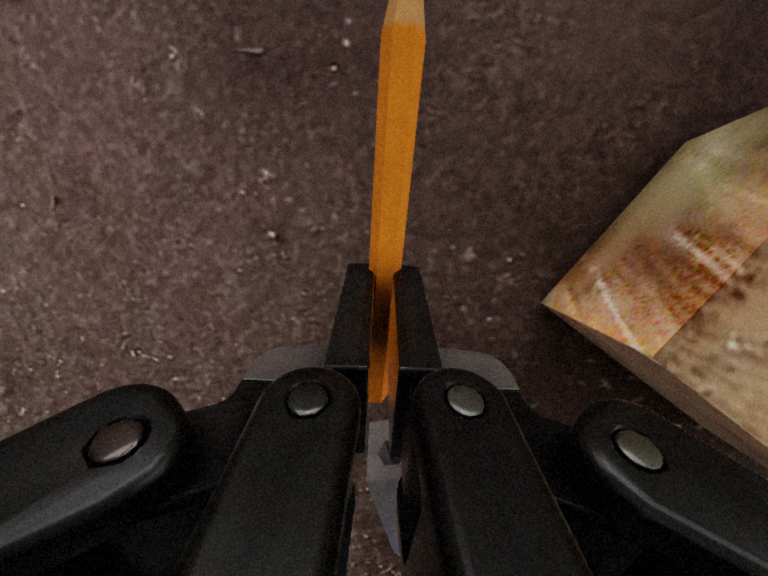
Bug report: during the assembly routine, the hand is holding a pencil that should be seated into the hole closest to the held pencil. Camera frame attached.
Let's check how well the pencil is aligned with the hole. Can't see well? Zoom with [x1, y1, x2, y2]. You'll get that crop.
[290, 280, 490, 480]
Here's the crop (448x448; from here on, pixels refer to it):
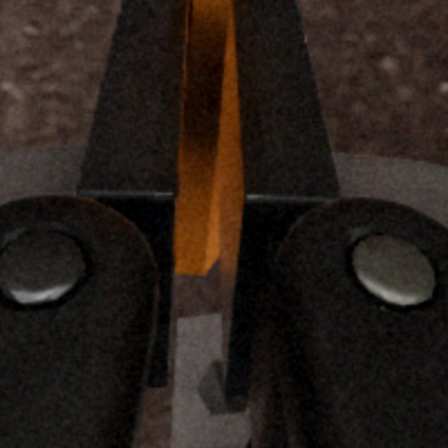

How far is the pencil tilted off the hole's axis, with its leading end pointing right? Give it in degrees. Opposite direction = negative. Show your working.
Leading end at [190, 254]
30 mm back along its center line: [205, 72]
If it were straight, that would be at [136, 75]
The difference has a component of 66.0 px right
At about 8.58 px/mm, that's 66.0 / 8.58 = 7.7 mm
Its rear end leans asin(7.7 / 30) = 15° that way, so its leading end points left
So: -15

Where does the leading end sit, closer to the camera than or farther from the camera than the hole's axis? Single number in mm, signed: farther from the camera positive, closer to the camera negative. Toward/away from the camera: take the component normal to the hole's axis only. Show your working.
Leading end at [190, 254], hole at [228, 385]
Gap along the axis ≈ 25.9 mm
Pushed straight in, it lands at [226, 371]
Its miss has a component of 13.6 px farther from the camera
Scale that way ≈ 5.94 px/mm
Offset = 13.6 / 5.94 = 2.3 mm
So: 2.3

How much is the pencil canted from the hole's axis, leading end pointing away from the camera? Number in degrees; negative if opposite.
4
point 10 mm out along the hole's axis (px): [215, 343]
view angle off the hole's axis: 35°
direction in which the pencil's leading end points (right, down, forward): [-0.07, 0.87, 0.49]
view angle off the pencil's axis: 42°
